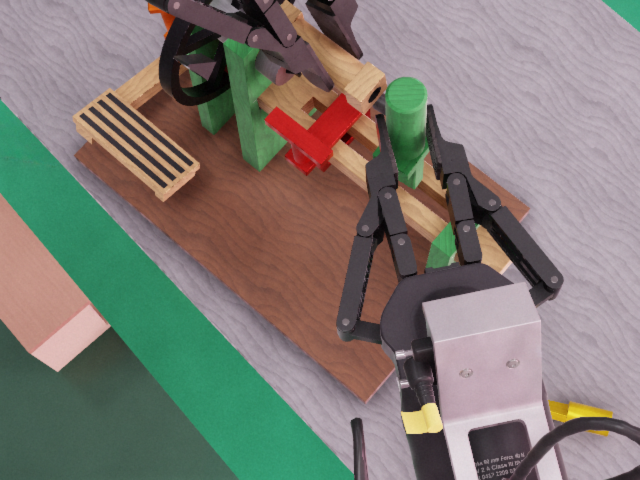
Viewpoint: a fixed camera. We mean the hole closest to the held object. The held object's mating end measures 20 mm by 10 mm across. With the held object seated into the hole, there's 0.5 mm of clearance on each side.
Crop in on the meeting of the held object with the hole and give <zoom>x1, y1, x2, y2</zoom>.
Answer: <zoom>290, 40, 540, 290</zoom>
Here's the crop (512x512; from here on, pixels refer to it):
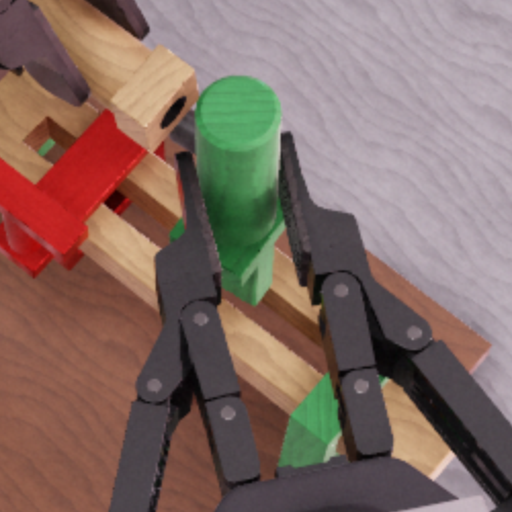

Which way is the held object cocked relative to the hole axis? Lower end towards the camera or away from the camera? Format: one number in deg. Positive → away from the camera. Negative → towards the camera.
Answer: -4

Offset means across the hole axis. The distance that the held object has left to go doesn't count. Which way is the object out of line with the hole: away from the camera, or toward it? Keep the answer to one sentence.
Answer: It is out of line toward the camera.

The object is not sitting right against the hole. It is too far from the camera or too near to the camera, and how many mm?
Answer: Too near to the camera, by 1.6 mm.
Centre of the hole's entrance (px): (225, 276)
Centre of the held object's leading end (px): (235, 278)
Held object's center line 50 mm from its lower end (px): (236, 202)
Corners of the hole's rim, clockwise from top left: (126, 177), (351, 352), (327, 379), (102, 203)
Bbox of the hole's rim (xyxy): [102, 177, 351, 379]
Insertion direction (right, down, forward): [0.06, 0.30, 0.95]
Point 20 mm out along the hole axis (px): (226, 252)
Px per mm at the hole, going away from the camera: 3.2
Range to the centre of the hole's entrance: 69.0 cm
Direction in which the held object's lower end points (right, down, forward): [0.06, 0.37, 0.93]
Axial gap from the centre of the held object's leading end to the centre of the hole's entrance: 3.3 mm
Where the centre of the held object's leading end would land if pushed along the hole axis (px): (235, 282)
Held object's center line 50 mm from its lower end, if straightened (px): (238, 214)
